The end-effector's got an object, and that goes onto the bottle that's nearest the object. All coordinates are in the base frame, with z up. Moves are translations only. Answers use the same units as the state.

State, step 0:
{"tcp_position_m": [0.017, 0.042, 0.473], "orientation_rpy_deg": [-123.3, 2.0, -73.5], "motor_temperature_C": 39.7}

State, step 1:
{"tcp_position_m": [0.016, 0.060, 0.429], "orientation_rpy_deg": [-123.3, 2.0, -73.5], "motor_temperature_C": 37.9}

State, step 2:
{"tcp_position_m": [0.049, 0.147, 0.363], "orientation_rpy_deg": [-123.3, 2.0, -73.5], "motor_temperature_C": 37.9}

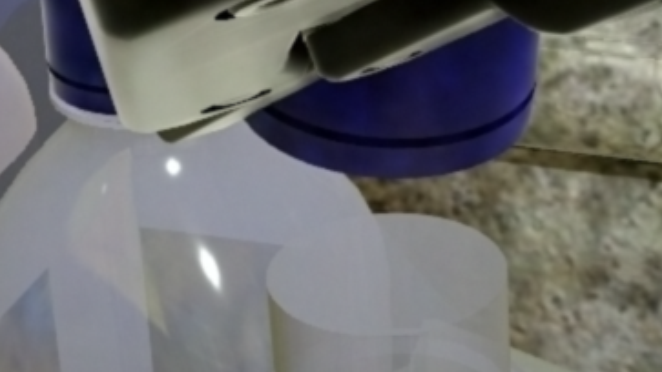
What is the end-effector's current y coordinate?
0.147 m

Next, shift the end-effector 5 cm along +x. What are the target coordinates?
[0.099, 0.147, 0.363]
